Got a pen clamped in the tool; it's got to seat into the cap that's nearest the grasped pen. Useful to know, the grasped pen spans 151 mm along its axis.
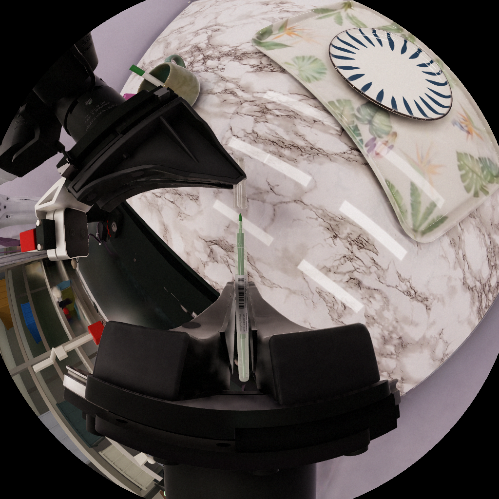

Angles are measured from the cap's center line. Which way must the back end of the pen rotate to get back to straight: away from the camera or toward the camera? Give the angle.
Away from the camera, 3.2°
